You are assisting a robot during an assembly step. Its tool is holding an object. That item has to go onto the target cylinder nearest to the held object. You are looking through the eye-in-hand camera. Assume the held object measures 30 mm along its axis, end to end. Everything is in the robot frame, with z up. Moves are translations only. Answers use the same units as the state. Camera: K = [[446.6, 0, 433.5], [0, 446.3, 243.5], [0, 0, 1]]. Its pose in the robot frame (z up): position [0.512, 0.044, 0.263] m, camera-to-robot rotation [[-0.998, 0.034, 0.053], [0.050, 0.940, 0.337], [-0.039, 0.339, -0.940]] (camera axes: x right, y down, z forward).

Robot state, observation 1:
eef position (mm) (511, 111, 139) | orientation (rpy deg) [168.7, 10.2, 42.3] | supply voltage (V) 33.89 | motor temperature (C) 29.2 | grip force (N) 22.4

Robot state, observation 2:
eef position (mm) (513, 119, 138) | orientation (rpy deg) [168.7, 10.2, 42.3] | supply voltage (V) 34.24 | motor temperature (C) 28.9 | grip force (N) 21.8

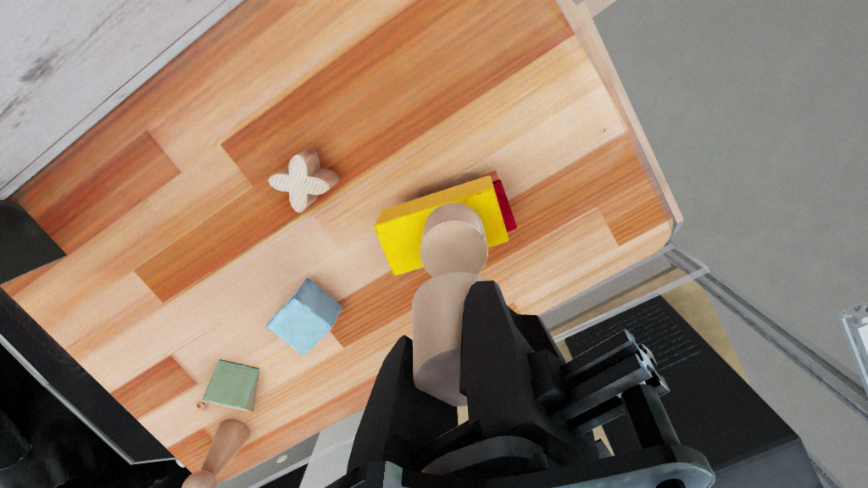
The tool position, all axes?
(513, 119, 138)
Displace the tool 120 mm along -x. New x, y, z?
(393, 119, 138)
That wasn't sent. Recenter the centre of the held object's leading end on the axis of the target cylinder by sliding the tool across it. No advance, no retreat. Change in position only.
(0, -3, 0)
